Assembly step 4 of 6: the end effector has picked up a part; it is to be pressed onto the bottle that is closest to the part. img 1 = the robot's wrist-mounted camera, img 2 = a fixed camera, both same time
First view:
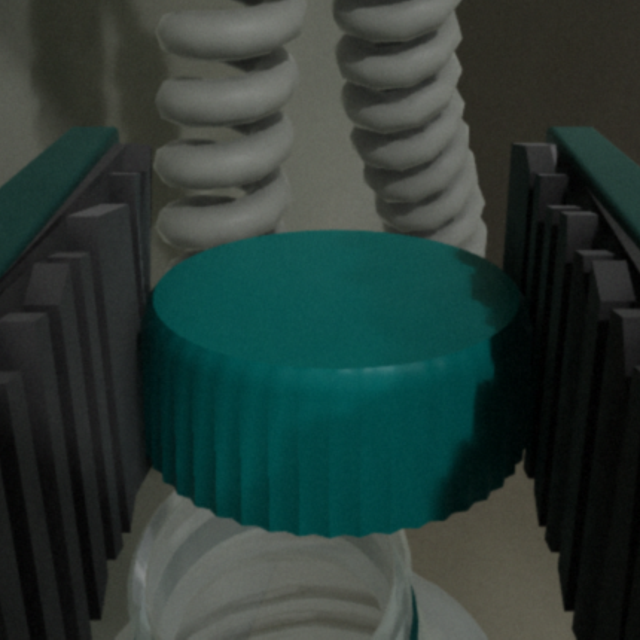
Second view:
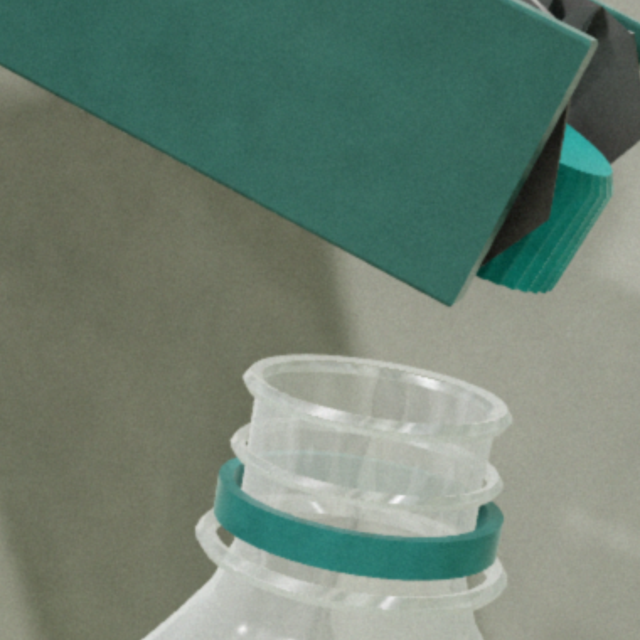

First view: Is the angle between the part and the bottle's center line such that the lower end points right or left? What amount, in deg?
3° left

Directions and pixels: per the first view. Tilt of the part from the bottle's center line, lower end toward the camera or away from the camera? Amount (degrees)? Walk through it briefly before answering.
If it were straight, the part would be seen about 38° from end-on
It's seen about 60° from end-on
Its top leans 60 - 38 = 22° away from the camera, so its lower end points toward the camera
Answer: 22° toward

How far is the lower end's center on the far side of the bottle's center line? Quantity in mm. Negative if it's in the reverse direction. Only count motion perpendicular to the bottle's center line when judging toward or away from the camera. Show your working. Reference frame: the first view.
The first view: lower end at [336, 417], bottle at [269, 562]
The second view: lower end at [412, 199], bottle at [378, 387]
Let g be the gap along the axis, d the offset away from the first view's camera, and s the offset to the right in the first view
s ≈ 7.1 mm
In the first view it looks 10.4 mm out along the axis: 0.49 g + 0.87 d - 0.07 s = 10.4
In the second view it looks 18.4 mm out along the axis: 0.98 g - 0.03 d - 0.22 s = 18.4
Solving: g = 20.4 mm, d = 1.0 mm
Answer: 1.0
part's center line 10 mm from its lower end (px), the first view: [336, 308]
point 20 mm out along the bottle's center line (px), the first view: [253, 438]
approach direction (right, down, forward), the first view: [0.01, 0.77, 0.64]
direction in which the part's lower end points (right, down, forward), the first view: [-0.01, 0.96, 0.29]
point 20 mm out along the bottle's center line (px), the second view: [411, 194]
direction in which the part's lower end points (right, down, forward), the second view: [-0.48, 0.79, 0.38]
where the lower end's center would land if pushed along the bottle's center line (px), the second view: [377, 403]
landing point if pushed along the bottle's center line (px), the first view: [340, 545]
